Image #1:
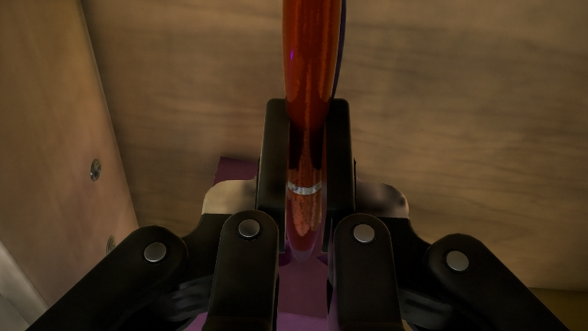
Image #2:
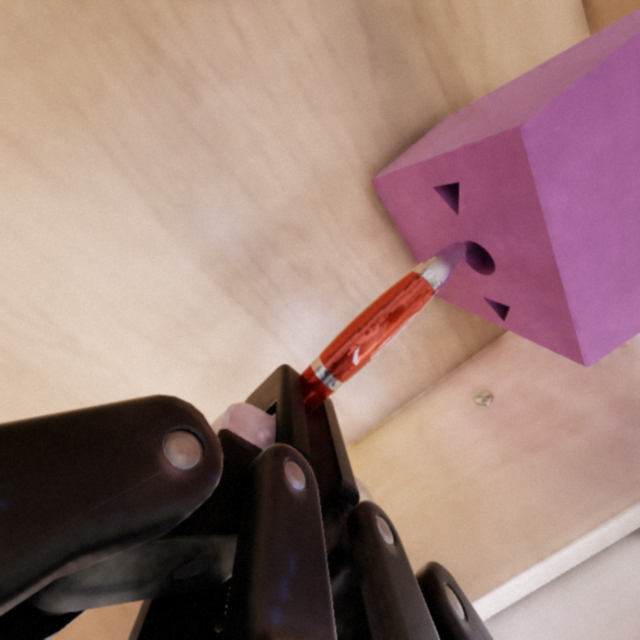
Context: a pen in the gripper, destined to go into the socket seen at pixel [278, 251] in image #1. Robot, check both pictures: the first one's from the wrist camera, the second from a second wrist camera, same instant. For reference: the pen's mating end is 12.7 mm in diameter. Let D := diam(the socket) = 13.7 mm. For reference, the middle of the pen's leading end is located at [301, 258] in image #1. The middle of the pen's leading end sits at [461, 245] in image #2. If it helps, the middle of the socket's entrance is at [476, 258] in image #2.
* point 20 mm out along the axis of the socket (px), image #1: [283, 226]
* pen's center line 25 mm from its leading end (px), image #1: [302, 226]
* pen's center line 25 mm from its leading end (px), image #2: [398, 306]
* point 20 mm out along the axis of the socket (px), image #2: [425, 297]
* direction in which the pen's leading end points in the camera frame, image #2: [0.71, -0.70, -0.12]
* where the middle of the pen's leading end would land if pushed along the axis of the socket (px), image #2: [476, 234]
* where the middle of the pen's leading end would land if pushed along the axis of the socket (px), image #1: [299, 263]
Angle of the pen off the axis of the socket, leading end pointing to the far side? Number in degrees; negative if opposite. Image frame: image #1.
1
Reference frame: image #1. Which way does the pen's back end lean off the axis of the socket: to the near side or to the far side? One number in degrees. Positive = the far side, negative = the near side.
-1
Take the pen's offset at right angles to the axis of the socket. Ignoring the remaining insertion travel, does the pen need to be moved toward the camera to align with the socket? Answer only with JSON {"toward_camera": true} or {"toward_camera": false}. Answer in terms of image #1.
{"toward_camera": false}
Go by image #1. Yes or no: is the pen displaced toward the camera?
Yes
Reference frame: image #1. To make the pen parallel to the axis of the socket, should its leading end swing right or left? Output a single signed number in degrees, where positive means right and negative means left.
-6
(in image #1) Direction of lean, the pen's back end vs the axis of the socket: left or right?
left
